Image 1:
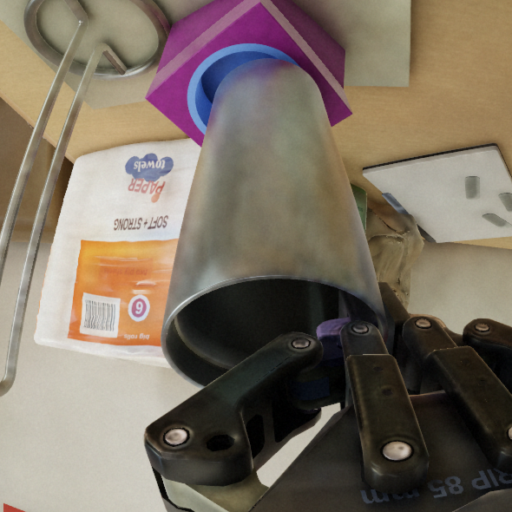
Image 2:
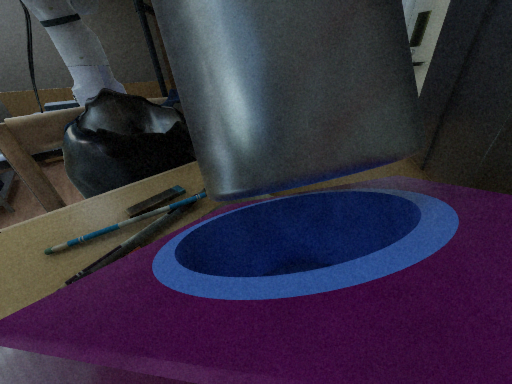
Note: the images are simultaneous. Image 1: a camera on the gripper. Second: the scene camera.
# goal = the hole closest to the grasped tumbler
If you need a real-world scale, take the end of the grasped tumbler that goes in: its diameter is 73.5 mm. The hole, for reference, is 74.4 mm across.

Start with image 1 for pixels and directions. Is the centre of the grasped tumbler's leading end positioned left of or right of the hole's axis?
right
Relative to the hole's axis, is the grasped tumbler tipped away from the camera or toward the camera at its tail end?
toward
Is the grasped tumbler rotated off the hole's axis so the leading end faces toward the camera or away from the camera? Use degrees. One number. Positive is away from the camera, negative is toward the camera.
2
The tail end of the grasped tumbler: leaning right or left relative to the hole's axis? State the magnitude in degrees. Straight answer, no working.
0°
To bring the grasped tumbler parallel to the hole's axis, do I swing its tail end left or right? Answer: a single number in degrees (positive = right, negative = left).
0
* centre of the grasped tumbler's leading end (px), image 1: [267, 107]
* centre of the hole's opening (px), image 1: [248, 100]
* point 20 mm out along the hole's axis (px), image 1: [248, 113]
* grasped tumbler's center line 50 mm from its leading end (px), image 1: [268, 144]
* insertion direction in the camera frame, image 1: [-0.03, -0.78, 0.62]
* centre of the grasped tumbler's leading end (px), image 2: [301, 177]
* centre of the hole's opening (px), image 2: [283, 215]
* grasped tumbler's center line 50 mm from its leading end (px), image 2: [271, 47]
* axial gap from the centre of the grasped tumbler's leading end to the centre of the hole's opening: 11 mm
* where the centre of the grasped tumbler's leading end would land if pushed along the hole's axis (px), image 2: [307, 205]
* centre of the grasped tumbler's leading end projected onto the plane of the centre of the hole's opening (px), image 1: [267, 100]
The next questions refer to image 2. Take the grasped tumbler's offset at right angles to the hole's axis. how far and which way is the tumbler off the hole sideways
9 mm right
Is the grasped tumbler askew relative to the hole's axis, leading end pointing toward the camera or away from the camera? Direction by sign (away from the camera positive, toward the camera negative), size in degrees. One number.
-1
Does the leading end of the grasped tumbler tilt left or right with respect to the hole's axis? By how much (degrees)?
right, 2°
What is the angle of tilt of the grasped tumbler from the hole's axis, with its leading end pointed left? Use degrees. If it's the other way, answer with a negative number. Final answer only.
-2
